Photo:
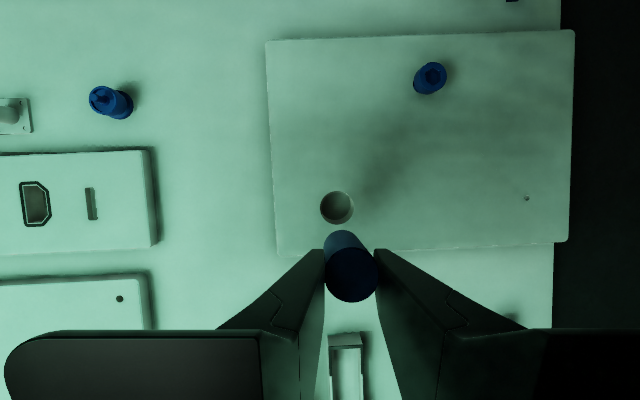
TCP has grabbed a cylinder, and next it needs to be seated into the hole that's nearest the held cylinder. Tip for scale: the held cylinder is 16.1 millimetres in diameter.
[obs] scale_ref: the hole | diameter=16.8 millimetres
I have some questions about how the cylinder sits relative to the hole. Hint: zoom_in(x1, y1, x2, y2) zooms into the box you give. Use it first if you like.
zoom_in(270, 140, 430, 300)
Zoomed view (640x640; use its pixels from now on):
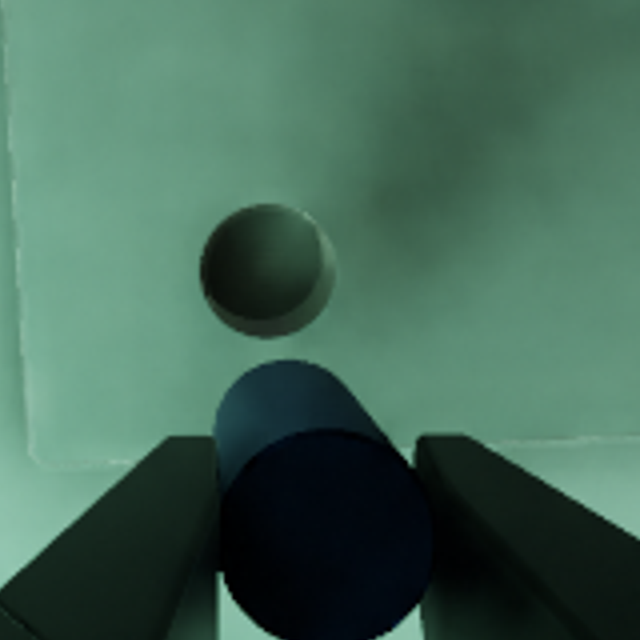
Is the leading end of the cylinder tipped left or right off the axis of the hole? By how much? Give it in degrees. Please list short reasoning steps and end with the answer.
Leading end at (288, 433)
30 mm back along its center line: (308, 488)
If it were straight, that would be at (321, 519)
The difference has a component of 13.0 px left
At about 11.61 px/mm, that's 13.0 / 11.61 = 1.1 mm
Its rear end leans asin(1.1 / 30) = 2° that way, so its leading end points right
Answer: 2° right
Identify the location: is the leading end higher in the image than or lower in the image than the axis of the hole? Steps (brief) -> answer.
Leading end at (288, 433), hole at (268, 271)
Gap along the axis ≈ 24.8 mm
Pushed straight in, it lands at (269, 385)
Its miss has a component of 113.6 px toward the bottom of the picture
Scale that way ≈ 7.89 px/mm
Offset = 113.6 / 7.89 = 14.4 mm
Answer: lower
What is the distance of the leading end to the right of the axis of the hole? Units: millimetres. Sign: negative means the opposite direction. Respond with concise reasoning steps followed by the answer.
Leading end at (288, 433), hole at (268, 271)
Gap along the axis ≈ 24.8 mm
Pushed straight in, it lands at (269, 385)
Its miss has a component of 1.7 px right
Scale that way ≈ 7.97 px/mm
Offset = 1.7 / 7.97 = 0.2 mm
Answer: +0.2
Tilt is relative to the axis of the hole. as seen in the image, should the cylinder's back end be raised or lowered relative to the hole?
it should be lowered.
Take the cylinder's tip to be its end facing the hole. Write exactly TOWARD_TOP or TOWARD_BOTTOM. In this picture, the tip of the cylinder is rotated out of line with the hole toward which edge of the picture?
TOWARD_BOTTOM
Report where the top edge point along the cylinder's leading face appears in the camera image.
(288, 358)
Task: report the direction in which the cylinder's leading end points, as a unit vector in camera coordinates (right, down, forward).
[0.01, -0.02, 1.00]
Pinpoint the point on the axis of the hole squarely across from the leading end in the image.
(287, 301)
